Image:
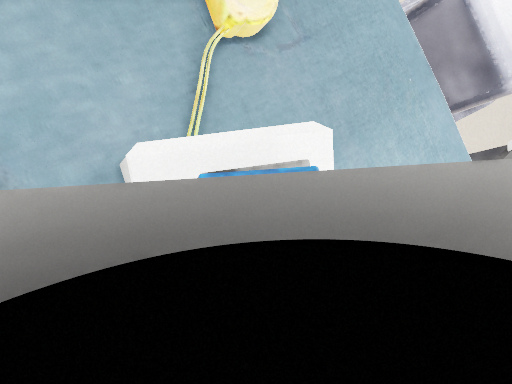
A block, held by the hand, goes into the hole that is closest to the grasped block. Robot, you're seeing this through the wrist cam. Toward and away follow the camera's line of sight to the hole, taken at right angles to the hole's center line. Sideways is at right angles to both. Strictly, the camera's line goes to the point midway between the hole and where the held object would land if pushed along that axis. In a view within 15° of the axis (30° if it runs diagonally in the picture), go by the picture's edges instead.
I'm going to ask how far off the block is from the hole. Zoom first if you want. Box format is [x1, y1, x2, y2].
[160, 100, 370, 310]
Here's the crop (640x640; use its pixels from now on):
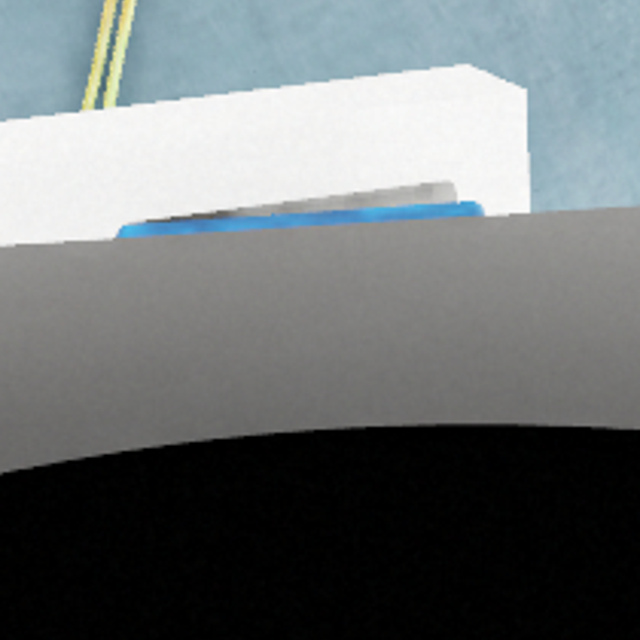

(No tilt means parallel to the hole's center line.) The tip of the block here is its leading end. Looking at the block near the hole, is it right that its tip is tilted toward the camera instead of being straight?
Yes

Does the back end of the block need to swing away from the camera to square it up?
No

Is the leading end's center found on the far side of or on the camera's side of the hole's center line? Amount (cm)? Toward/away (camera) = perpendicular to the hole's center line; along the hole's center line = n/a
camera's side, 0.33 cm
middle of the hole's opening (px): [305, 358]
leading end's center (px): [311, 367]
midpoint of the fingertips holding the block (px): [313, 438]
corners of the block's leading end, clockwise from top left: [113, 226], [484, 199], [484, 491], [164, 510]
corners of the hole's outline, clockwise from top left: [117, 223], [455, 178], [472, 478], [164, 528]
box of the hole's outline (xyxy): [117, 178, 472, 528]
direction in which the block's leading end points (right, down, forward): [0.00, -0.49, 0.87]
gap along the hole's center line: 1.24 cm
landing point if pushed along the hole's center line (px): [301, 343]
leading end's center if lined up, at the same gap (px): [316, 384]
